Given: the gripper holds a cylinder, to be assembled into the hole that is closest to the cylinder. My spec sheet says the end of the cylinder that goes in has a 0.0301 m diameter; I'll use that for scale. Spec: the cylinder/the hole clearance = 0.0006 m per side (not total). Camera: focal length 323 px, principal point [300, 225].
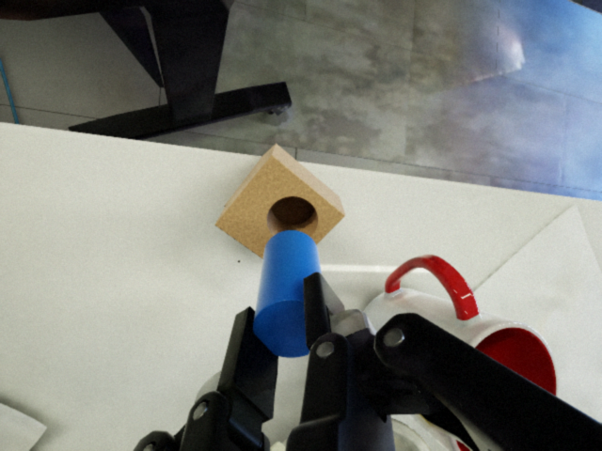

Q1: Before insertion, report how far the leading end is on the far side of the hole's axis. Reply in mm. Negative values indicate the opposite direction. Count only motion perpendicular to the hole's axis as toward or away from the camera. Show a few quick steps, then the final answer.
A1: Leading end at [291, 254], hole at [292, 220]
Gap along the axis ≈ 25.1 mm
Pushed straight in, it lands at [292, 234]
Its miss has a component of 13.1 px farther from the camera
Scale that way ≈ 1.48 px/mm
Offset = 13.1 / 1.48 = 8.9 mm
Answer: 8.9
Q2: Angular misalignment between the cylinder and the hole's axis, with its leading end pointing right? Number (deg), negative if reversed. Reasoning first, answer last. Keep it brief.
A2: Leading end at [291, 254]
50 mm back along its center line: [290, 316]
If it were straight, that would be at [288, 315]
The difference has a component of 2.5 px right
At about 2.46 px/mm, that's 2.5 / 2.46 = 1.0 mm
Its back end leans asin(1.0 / 50) = 1° that way, so its leading end points left
Answer: -1
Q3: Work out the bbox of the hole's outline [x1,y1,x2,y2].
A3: [266, 196, 318, 243]
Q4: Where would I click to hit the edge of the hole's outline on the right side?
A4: [318, 222]
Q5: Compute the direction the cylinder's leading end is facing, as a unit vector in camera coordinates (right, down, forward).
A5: [-0.02, -0.43, 0.90]
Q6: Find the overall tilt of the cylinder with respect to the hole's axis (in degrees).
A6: 1°
